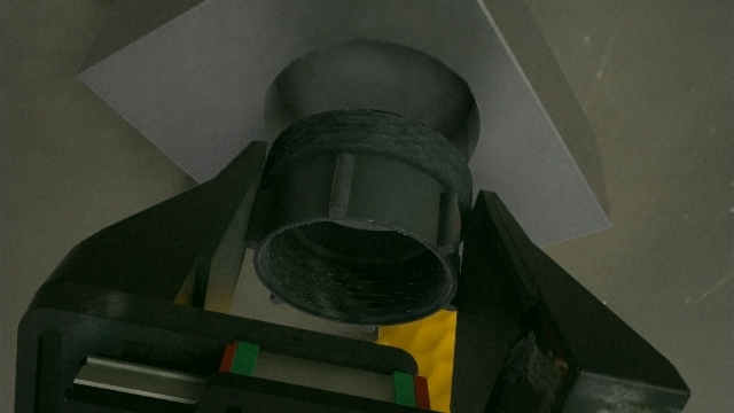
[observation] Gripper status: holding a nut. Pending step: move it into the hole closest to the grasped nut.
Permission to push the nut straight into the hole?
Not yet. Tilt the nut's back end 3° closer to the camera, pivoting on its leading end. Shift the nut 0.0054 m closer to the camera. Then guide it straight in.
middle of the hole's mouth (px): (371, 128)
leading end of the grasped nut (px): (368, 178)
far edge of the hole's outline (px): (363, 199)
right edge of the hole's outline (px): (480, 140)
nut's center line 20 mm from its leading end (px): (359, 238)
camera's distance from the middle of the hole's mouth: 20.2 cm
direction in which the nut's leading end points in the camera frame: [0.12, -0.80, 0.59]
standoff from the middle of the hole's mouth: 0.0142 m
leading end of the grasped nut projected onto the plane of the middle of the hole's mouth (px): (371, 142)
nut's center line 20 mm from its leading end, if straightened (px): (362, 236)
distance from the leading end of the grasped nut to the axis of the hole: 0.0054 m
